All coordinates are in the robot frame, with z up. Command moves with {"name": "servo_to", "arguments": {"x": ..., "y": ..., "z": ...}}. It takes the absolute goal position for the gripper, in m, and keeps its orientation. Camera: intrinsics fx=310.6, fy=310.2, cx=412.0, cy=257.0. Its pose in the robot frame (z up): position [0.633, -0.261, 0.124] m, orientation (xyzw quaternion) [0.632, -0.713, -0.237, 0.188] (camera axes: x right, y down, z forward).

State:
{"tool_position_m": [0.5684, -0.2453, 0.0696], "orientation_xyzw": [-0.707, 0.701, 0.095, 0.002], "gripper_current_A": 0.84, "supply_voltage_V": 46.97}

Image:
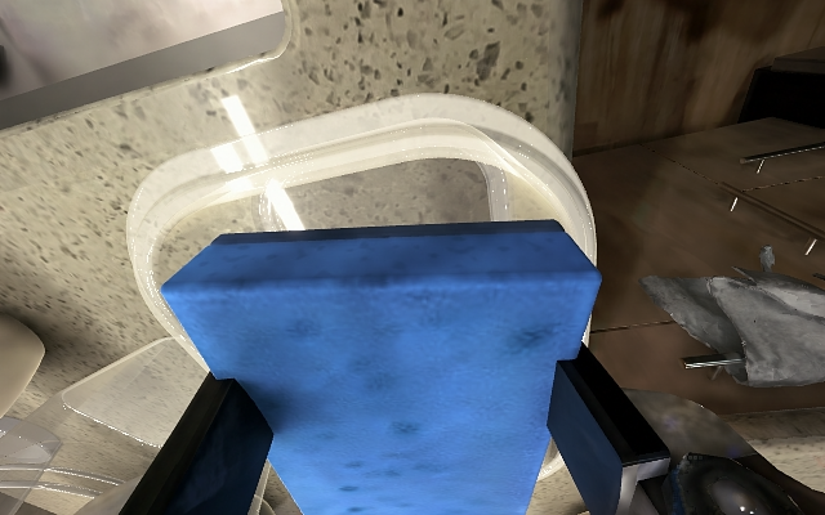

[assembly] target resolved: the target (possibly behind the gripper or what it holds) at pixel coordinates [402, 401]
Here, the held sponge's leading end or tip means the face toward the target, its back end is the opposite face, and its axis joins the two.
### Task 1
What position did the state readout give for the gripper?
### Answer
[0.5684, -0.2453, 0.0696]
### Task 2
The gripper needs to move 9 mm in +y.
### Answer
{"name": "servo_to", "arguments": {"x": 0.5684, "y": -0.2363, "z": 0.0696}}
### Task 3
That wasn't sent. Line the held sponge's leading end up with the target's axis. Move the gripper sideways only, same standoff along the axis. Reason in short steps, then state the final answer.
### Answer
Now at [0.5684, -0.2453, 0.0696]
Move by [-0.0245, 0.0045, 0.0000]
x: 0.5684 - 0.0245 = 0.5439
y: -0.2453 + 0.0045 = -0.2408
z: 0.0696 + 0.0000 = 0.0696
Answer: {"name": "servo_to", "arguments": {"x": 0.5439, "y": -0.2408, "z": 0.0696}}
